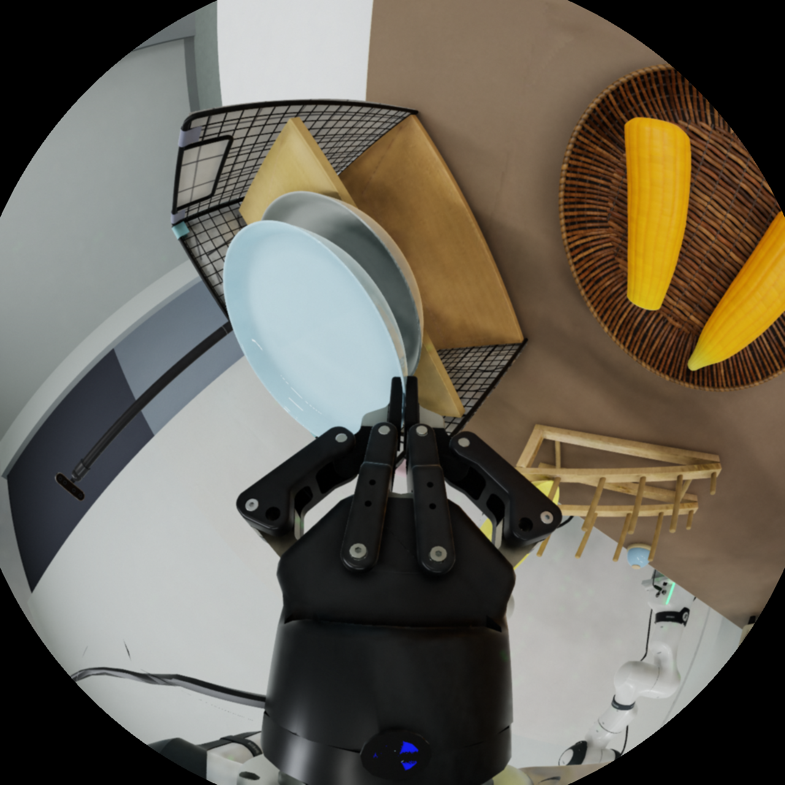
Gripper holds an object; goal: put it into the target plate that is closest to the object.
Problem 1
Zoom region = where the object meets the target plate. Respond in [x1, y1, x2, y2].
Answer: [190, 130, 580, 520]
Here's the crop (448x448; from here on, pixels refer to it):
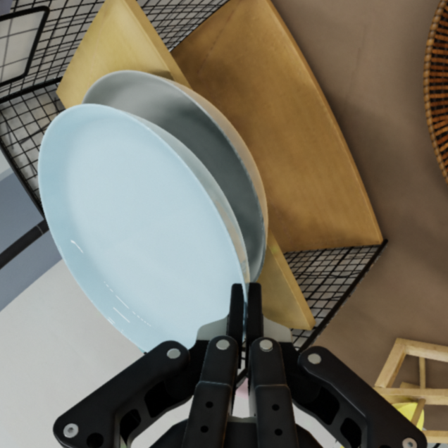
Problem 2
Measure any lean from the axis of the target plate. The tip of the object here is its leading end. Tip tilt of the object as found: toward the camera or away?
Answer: As found, the tip is tilted 7° away from the camera.
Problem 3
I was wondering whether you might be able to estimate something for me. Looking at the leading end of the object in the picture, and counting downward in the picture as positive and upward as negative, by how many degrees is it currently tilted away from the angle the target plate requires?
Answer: +4°
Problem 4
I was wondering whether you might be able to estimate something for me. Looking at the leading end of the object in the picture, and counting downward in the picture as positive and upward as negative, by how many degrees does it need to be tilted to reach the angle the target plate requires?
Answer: -4°
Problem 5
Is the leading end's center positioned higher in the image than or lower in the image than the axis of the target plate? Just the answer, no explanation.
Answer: lower
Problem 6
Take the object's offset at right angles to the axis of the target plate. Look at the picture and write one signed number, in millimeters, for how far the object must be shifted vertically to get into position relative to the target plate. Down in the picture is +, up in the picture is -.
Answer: -18 mm
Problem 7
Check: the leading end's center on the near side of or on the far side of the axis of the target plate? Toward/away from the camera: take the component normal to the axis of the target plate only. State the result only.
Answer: near side
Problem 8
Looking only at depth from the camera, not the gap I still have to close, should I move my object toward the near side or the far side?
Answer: Toward the far side.
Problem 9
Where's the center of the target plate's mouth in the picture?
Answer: [153, 198]
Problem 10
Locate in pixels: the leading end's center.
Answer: [144, 237]
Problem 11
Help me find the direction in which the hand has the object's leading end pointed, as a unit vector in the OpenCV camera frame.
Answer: [0.56, -0.57, 0.60]
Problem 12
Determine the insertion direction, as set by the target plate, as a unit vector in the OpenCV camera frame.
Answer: [0.60, -0.64, 0.48]
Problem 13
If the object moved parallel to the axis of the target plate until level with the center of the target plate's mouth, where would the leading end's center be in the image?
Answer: [173, 215]
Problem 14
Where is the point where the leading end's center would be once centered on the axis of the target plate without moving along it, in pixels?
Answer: [123, 219]
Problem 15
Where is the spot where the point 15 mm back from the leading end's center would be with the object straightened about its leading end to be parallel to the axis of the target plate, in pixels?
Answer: [126, 251]
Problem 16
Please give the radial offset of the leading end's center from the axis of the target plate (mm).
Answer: 20 mm
